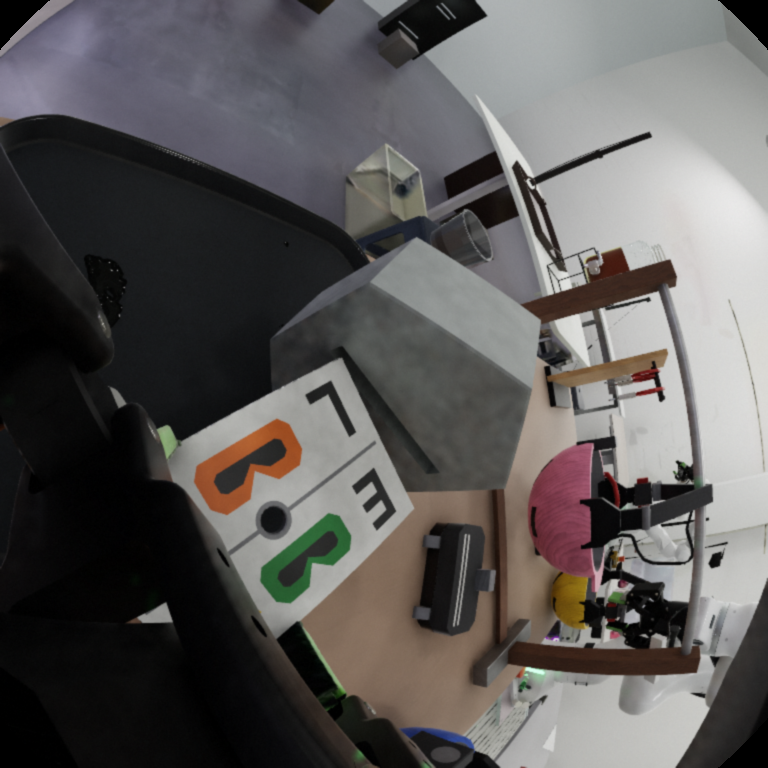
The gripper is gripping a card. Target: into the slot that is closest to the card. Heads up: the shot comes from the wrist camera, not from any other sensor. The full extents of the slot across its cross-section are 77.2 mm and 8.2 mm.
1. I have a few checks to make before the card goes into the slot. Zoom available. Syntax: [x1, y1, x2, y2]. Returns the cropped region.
[120, 190, 540, 610]
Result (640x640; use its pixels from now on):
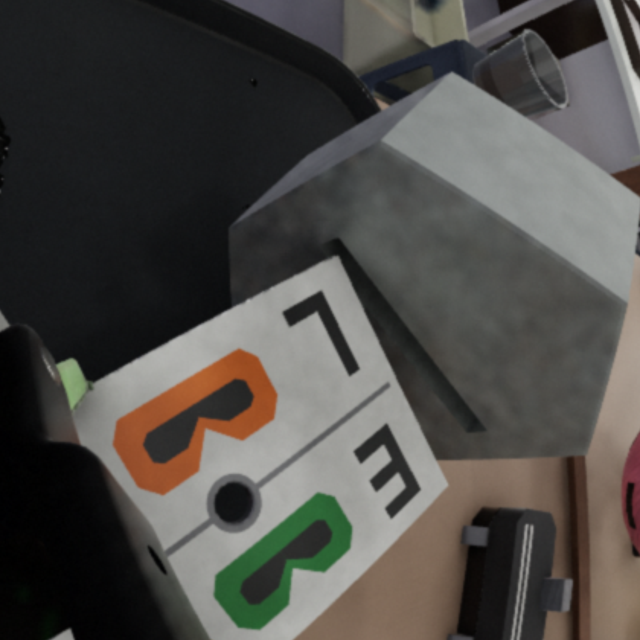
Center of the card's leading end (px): (393, 378)
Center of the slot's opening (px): (410, 348)
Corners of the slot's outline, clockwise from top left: (317, 245), (338, 237), (487, 431), (466, 432)
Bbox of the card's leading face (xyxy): [331, 255, 448, 484]
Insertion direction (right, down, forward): [0.40, -0.64, 0.65]
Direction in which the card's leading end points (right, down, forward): [0.61, -0.40, 0.68]
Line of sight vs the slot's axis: 54°
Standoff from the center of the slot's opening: 11.9 mm
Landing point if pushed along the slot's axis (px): (410, 347)
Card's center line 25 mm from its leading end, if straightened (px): (350, 453)
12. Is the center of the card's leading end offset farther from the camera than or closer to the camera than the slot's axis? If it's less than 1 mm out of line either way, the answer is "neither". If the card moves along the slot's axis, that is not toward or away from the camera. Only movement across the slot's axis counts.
neither
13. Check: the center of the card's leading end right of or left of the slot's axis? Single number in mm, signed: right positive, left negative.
-0.2
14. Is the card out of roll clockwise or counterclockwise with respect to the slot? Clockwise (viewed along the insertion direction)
Counterclockwise
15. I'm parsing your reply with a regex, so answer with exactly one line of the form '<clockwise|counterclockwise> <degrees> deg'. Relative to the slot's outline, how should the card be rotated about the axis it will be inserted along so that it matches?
clockwise 2 deg
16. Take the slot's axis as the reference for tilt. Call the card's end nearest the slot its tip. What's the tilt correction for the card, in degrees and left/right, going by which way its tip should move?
18° left
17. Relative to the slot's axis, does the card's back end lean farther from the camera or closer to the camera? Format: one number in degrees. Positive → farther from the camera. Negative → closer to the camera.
-7
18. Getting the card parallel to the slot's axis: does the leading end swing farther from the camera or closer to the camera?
Closer
